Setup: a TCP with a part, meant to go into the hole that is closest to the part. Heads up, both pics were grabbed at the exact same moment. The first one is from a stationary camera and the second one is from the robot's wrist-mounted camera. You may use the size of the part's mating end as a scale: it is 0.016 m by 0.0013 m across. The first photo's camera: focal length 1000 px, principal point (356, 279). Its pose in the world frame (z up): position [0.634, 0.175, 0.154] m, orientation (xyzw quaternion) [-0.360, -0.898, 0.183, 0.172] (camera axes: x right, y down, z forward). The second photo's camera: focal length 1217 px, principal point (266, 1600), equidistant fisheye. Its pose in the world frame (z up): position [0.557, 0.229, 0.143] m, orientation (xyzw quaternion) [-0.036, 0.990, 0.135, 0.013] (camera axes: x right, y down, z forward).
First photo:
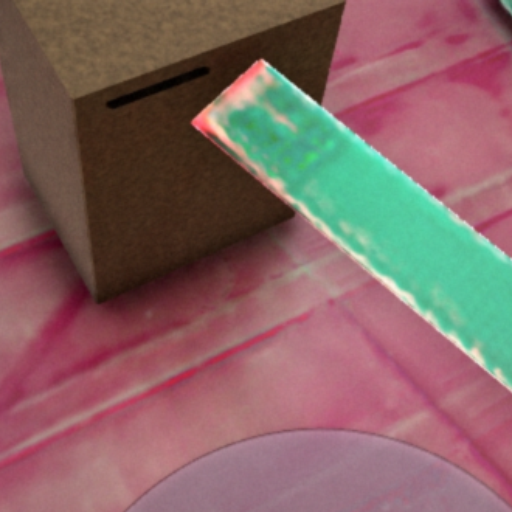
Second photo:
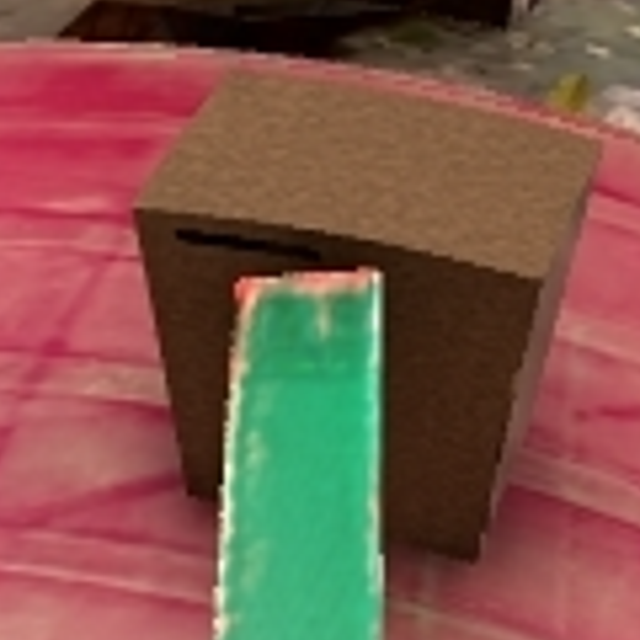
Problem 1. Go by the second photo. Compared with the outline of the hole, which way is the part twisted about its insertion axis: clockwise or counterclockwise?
It's twisted counterclockwise.

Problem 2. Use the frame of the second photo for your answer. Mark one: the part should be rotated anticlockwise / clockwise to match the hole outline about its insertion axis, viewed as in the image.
clockwise

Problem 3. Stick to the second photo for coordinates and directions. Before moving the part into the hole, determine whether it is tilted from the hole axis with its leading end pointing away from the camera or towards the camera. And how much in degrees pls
away, 8°

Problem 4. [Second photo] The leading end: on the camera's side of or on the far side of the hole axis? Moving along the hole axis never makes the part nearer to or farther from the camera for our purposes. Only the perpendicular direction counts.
camera's side

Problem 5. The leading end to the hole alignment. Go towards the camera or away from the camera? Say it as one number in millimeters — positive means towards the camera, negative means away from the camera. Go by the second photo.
-3.5

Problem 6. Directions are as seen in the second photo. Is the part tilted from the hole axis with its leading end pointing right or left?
left

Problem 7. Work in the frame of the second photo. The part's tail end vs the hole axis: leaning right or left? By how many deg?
right, 16°
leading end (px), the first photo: (226, 90)
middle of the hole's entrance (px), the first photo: (159, 87)
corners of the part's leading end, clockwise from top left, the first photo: (191, 119), (259, 58), (259, 62), (192, 122)
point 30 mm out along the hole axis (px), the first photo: (259, 246)
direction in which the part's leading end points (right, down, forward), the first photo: [-0.76, -0.62, 0.20]
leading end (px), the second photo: (308, 276)
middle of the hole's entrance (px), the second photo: (247, 244)
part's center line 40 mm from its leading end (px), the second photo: (314, 519)
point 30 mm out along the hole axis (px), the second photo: (156, 406)
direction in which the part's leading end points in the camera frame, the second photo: [0.00, -0.97, -0.24]
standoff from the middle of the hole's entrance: 4.9 mm
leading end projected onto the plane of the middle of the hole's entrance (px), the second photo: (321, 252)
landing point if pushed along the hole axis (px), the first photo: (210, 66)

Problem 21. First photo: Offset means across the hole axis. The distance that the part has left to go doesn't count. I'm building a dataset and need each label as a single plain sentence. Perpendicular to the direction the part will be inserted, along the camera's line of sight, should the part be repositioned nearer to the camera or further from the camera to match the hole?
It should be repositioned nearer to the camera.
